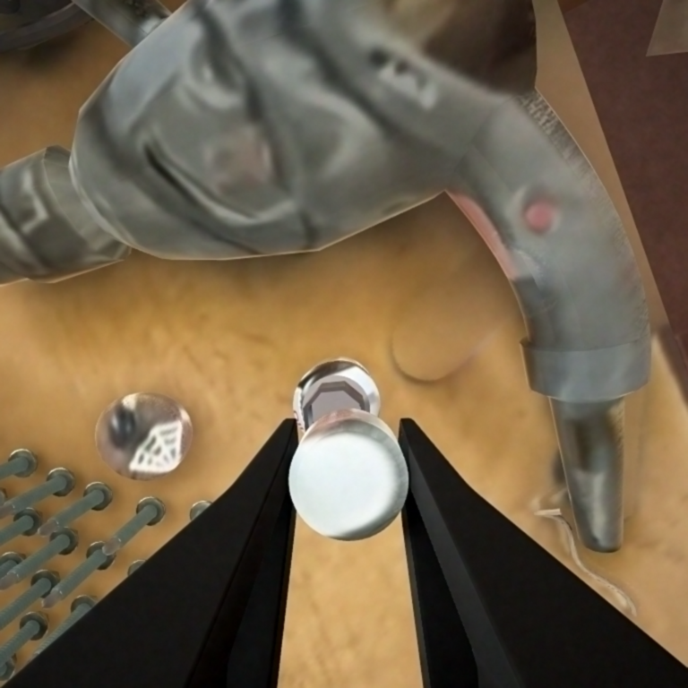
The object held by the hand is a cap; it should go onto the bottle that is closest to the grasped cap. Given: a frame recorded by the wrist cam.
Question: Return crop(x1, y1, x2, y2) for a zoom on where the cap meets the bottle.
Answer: crop(250, 380, 440, 570)
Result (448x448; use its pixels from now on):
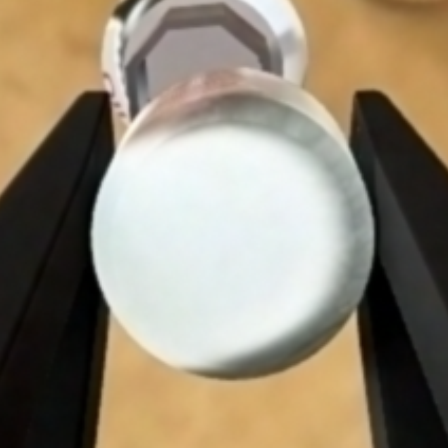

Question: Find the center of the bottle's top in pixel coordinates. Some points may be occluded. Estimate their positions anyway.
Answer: x=200, y=90

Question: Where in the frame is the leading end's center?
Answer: x=234, y=190

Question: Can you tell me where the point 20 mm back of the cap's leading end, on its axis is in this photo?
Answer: x=232, y=241

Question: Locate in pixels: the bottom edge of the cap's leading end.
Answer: x=233, y=314

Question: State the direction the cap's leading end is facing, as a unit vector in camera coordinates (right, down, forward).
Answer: [0.02, 0.04, 1.00]

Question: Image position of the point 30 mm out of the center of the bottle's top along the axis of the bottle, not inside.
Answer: x=192, y=143

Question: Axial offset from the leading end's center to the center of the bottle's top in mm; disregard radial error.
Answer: Unclear when looking along the axis: about 18 to 33 mm. A side view would help.

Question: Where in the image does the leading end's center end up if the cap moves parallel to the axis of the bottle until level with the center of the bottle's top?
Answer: x=232, y=129

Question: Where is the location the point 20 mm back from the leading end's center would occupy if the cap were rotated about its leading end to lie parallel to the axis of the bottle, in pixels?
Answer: x=235, y=255

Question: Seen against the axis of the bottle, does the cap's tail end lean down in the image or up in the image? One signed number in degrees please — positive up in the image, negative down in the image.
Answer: 4

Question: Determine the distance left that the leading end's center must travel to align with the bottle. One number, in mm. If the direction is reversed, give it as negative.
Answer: 5

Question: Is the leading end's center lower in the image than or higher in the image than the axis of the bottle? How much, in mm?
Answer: lower, 5 mm

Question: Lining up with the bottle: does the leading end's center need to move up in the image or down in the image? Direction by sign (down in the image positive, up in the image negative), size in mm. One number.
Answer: -5
